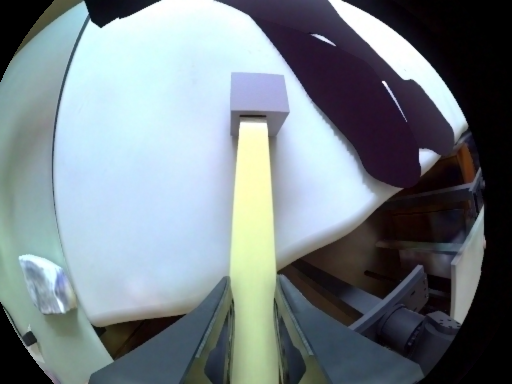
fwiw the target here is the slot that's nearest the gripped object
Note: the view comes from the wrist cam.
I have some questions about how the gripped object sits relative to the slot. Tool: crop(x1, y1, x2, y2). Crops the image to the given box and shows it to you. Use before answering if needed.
crop(200, 80, 320, 200)
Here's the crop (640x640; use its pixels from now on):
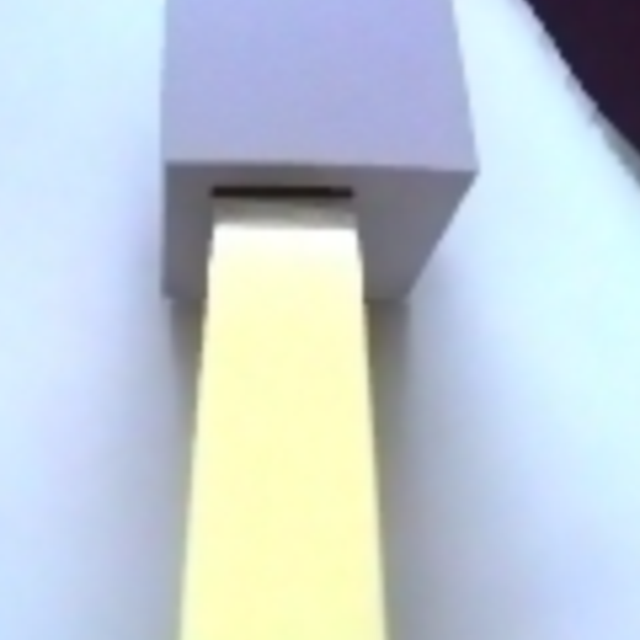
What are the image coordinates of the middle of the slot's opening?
(282, 192)
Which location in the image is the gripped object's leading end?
(286, 211)
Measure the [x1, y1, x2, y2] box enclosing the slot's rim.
[207, 185, 355, 199]
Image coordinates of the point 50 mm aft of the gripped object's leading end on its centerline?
(285, 392)
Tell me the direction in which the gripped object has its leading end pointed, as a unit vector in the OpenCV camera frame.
[0.00, -0.82, 0.58]
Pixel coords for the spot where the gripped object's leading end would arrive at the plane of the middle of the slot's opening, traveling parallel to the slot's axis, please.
(285, 191)
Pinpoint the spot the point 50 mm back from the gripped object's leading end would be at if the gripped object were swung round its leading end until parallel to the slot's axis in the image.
(300, 467)
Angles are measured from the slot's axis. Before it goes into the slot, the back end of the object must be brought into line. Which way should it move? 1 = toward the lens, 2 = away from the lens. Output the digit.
2
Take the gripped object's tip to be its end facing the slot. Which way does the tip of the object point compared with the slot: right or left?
Right
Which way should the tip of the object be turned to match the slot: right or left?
Left
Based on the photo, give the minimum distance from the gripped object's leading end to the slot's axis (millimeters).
0.6 mm
